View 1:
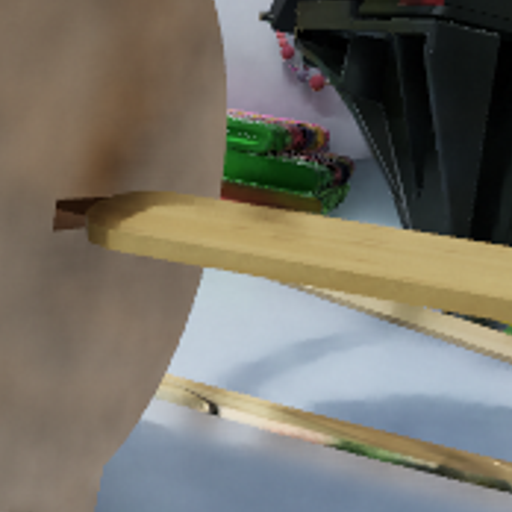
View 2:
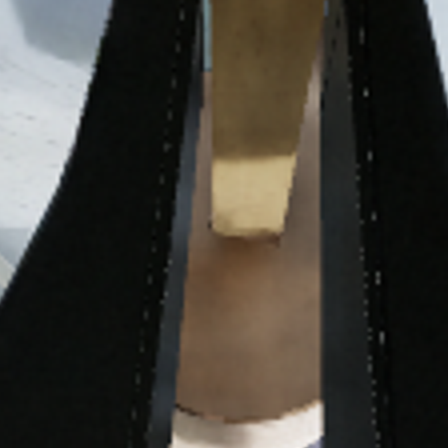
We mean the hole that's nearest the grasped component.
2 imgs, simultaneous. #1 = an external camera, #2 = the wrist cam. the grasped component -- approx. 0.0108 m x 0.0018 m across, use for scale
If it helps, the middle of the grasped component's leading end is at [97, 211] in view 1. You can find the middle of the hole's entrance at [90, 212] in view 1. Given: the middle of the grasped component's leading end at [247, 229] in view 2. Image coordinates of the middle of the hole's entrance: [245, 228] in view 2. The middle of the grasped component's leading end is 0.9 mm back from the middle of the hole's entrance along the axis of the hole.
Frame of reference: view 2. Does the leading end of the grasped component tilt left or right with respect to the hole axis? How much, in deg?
0°
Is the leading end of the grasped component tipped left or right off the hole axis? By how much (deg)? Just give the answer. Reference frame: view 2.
0°
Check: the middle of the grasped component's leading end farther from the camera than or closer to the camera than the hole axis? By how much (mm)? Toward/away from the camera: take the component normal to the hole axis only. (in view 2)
0.3 mm closer
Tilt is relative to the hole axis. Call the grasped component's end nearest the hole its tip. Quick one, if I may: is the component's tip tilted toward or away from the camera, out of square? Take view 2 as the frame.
Away
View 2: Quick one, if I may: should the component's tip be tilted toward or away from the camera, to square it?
Toward
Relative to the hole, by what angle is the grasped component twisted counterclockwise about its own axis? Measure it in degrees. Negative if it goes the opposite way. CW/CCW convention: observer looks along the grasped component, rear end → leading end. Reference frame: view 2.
15
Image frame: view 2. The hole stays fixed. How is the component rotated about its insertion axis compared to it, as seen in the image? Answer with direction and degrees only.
counterclockwise 15 degrees
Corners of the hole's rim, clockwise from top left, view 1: [56, 199], [125, 195], [121, 224], [52, 231]
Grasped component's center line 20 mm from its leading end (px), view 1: [302, 246]
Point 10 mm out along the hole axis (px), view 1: [186, 234]
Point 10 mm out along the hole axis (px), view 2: [247, 211]
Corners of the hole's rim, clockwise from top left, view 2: [212, 211], [282, 229], [278, 246], [208, 228]
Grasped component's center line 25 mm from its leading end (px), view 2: [251, 190]
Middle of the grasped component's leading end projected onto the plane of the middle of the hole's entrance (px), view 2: [247, 231]
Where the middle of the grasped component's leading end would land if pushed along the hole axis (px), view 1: [88, 209]
